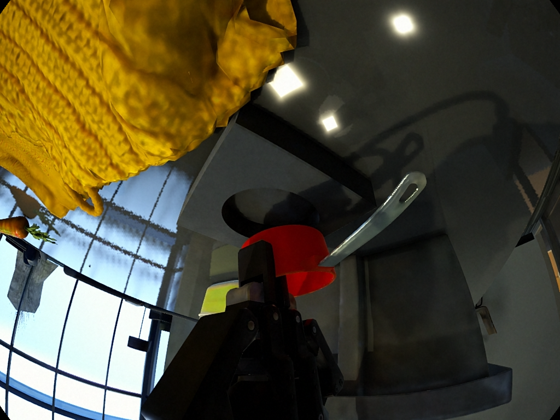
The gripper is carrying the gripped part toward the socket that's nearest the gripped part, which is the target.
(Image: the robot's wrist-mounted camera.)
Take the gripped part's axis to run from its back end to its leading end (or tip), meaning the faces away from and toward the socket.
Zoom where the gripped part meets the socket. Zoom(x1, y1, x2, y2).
zoom(190, 160, 370, 340)
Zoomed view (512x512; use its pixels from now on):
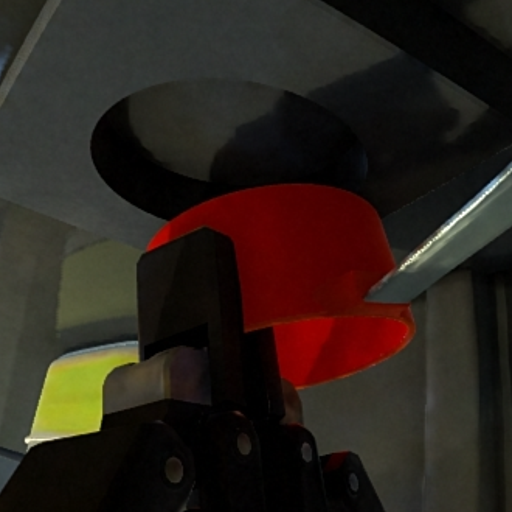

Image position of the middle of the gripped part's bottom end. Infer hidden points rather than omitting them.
[261, 240]

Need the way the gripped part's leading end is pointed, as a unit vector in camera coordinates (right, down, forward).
[-0.16, -0.81, 0.56]

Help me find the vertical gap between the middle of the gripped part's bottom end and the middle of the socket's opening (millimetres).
7.1 mm

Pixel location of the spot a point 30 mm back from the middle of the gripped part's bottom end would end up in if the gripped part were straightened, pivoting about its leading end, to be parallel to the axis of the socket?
[254, 353]

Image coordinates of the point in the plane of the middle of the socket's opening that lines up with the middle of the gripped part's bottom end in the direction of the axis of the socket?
[263, 216]

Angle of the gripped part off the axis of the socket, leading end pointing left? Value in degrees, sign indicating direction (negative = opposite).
13

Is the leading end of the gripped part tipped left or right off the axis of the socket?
Left

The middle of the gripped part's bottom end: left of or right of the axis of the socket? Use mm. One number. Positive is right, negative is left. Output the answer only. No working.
9.9

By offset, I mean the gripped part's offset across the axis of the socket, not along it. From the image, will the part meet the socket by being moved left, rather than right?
Yes

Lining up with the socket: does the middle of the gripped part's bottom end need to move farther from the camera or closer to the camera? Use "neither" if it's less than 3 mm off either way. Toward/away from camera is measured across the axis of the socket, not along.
Closer

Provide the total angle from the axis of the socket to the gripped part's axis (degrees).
13°
